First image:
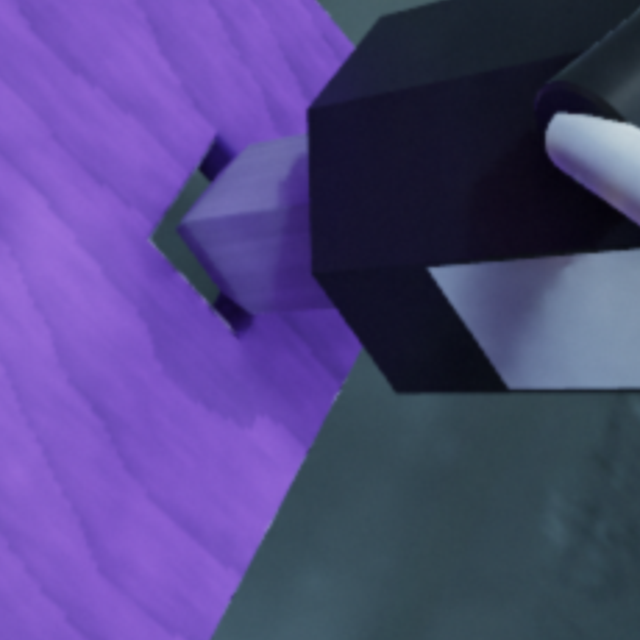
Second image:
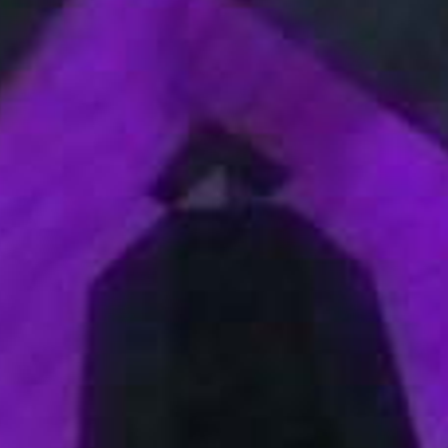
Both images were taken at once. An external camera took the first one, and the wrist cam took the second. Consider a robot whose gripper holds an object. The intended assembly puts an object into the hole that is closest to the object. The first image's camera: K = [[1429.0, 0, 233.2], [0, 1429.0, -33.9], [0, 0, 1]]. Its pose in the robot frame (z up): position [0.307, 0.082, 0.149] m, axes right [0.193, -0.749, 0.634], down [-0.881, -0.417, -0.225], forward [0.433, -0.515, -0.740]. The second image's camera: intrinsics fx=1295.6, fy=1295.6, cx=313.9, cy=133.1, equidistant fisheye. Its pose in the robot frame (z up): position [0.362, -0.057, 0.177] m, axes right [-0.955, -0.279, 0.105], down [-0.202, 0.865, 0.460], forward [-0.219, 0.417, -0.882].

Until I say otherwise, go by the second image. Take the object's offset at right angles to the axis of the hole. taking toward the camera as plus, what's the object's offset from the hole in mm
-1.9 mm
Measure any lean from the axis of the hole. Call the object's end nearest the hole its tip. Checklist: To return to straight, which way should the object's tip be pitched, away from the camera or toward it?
The tip should be pitched 1.7° toward the camera.
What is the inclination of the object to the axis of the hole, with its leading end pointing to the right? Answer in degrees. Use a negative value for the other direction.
-0.2
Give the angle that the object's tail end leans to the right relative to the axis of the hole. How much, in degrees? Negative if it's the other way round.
0.2
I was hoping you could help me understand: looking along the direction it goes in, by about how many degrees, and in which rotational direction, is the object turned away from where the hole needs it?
6.1° clockwise
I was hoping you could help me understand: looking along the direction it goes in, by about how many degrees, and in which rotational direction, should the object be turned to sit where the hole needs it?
6.1° counterclockwise
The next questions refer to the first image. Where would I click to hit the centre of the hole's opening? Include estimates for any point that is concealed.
[228, 232]
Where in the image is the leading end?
[219, 232]
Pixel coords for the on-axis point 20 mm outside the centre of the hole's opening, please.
[397, 209]
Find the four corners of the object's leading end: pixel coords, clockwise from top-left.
[218, 163], [270, 235], [220, 302], [165, 228]
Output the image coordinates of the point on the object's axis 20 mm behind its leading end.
[395, 209]
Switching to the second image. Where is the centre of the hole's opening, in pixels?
[218, 183]
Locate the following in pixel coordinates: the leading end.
[220, 203]
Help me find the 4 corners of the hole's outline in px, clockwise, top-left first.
[208, 116], [293, 173], [228, 246], [144, 193]
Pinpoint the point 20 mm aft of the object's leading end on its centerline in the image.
[229, 302]
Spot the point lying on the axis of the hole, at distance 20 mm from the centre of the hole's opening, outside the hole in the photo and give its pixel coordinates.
[227, 285]
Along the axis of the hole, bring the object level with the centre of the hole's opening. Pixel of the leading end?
[220, 198]
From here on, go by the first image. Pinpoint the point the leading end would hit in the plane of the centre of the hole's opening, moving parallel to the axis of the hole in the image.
[211, 233]
